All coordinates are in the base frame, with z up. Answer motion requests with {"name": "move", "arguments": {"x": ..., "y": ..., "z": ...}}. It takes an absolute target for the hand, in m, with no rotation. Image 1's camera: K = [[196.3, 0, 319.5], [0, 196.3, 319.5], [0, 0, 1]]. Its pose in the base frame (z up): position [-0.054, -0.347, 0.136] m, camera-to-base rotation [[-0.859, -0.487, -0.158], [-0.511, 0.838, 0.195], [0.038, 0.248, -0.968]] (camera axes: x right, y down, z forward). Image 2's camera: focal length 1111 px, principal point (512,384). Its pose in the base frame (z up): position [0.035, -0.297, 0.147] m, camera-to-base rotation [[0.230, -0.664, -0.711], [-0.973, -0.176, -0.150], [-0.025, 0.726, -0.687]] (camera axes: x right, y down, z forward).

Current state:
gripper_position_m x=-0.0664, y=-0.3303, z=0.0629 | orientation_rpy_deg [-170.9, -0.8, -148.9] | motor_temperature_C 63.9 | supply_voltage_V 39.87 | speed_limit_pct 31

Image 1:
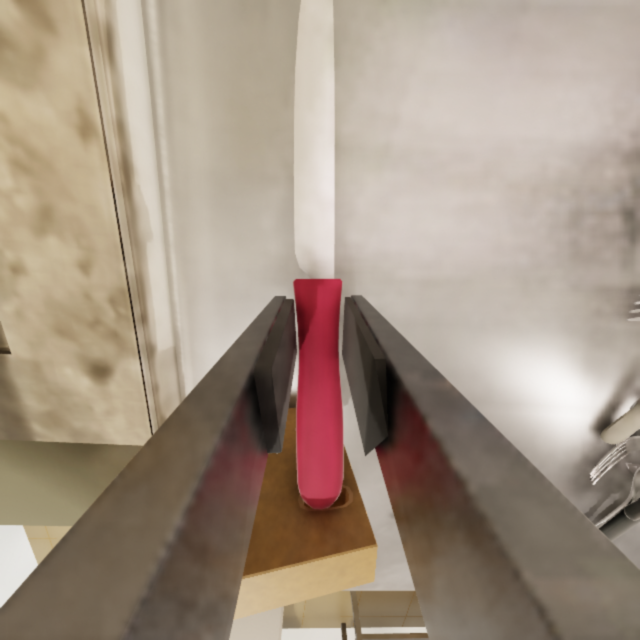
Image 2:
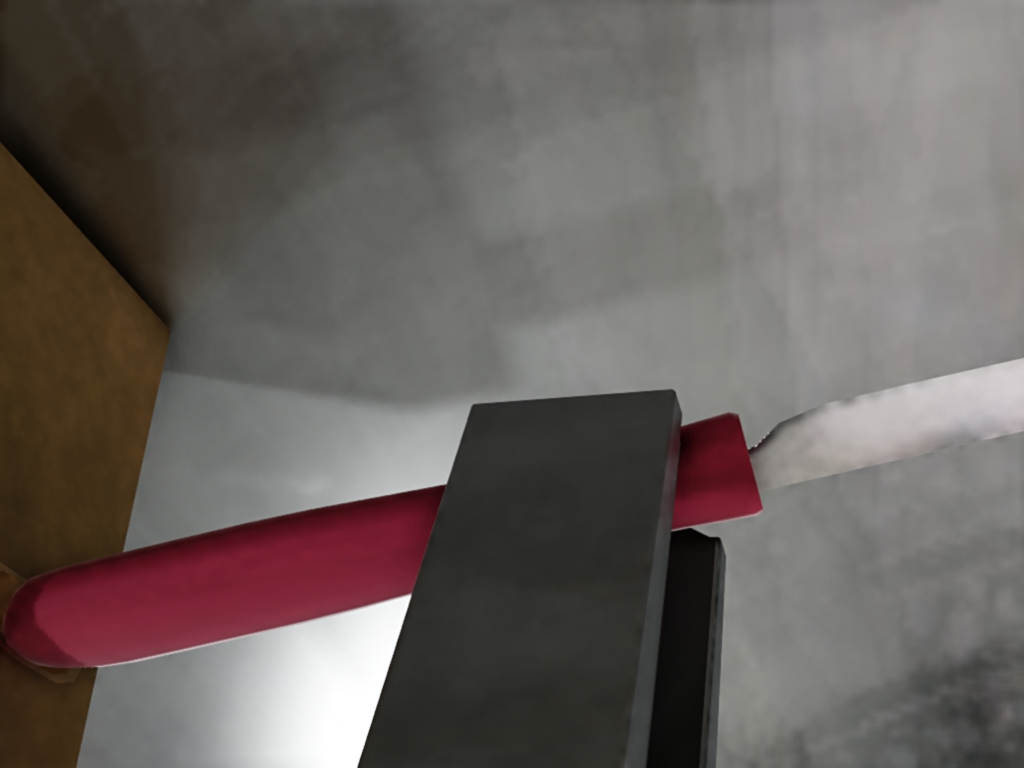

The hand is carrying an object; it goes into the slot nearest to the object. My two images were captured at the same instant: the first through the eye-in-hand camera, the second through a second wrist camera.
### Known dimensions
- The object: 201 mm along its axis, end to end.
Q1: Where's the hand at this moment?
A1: x=-0.0664, y=-0.3303, z=0.0629

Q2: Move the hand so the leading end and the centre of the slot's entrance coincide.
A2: {"name": "move", "arguments": {"x": -0.0690, "y": -0.3307, "z": 0.0593}}
